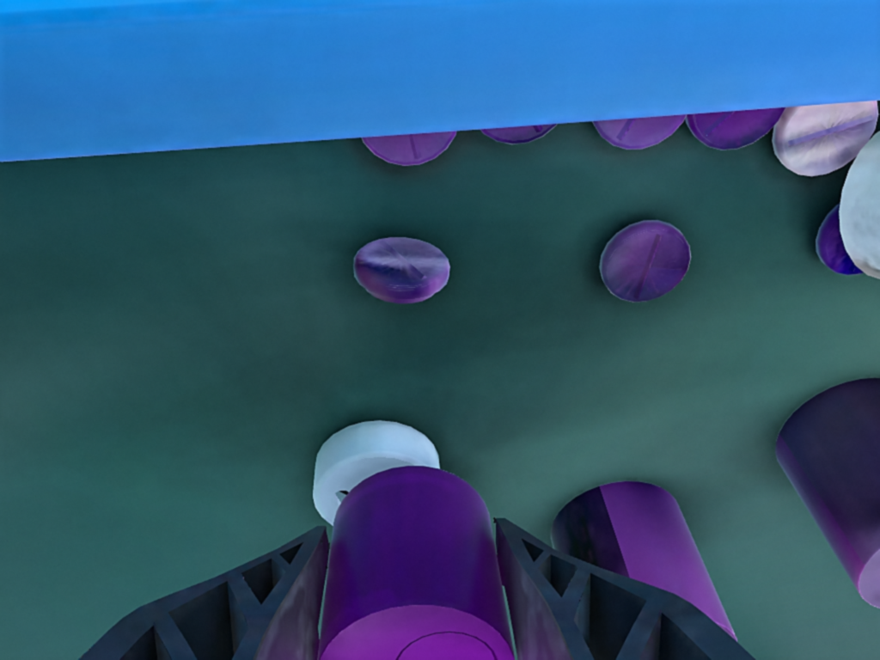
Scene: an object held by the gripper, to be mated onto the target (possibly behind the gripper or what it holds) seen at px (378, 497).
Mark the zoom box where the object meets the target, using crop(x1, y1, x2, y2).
crop(210, 330, 540, 660)
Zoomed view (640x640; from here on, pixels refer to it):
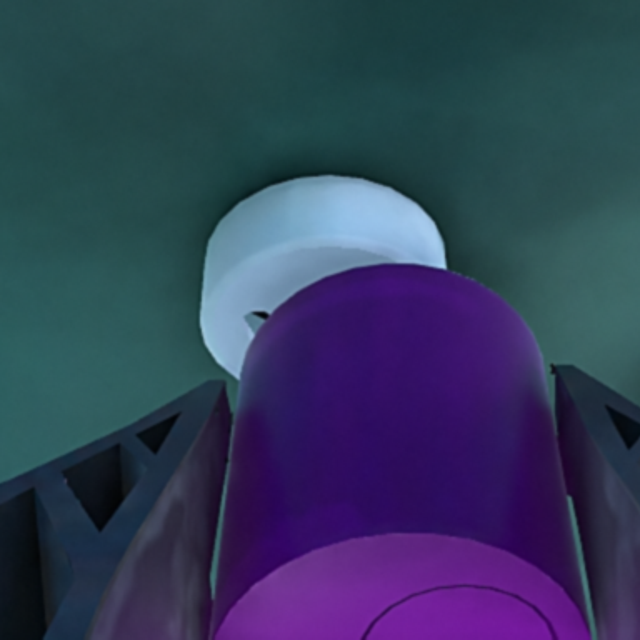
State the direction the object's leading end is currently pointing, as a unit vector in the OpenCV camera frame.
[-0.05, -0.43, 0.90]
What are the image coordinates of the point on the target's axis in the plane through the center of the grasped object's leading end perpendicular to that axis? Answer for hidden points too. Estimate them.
(327, 372)
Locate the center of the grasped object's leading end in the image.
(393, 386)
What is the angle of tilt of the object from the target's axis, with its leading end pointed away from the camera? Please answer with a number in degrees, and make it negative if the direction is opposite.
11
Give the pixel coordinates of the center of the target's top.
(327, 325)
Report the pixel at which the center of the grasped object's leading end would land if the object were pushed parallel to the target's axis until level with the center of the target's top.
(390, 339)
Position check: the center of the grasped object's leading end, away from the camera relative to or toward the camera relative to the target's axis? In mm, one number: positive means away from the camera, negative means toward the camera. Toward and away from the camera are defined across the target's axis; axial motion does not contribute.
2.4
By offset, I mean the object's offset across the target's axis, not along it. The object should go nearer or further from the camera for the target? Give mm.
Nearer, 2.4 mm.
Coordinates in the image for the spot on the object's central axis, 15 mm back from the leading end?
(396, 513)
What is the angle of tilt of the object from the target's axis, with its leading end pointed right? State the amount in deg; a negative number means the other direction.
1
